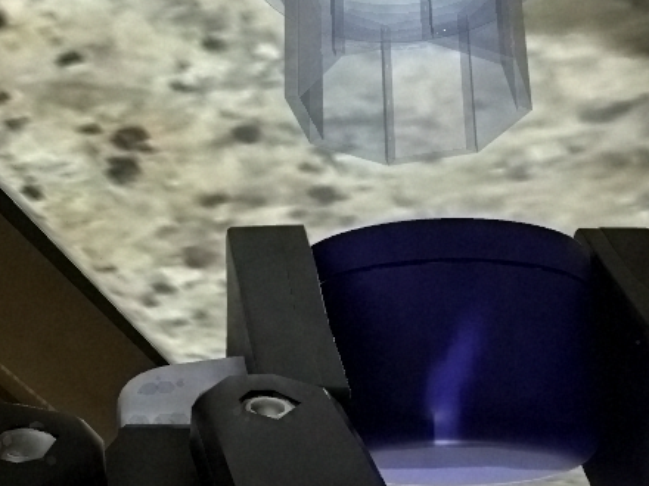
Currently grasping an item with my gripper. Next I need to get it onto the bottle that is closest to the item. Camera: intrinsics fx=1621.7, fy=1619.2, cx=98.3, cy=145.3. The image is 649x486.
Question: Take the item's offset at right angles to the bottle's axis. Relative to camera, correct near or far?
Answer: Near

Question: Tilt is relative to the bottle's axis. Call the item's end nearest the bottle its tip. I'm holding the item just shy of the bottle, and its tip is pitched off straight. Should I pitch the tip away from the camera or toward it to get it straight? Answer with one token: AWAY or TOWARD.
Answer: AWAY

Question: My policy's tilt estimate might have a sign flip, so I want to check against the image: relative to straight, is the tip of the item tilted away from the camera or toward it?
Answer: The tip is tilted toward the camera.

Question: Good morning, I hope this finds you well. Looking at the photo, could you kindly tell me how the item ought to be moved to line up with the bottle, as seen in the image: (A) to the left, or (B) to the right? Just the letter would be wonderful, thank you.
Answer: A

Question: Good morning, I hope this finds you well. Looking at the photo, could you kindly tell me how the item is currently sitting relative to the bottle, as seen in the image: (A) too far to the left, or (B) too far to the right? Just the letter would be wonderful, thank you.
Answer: B
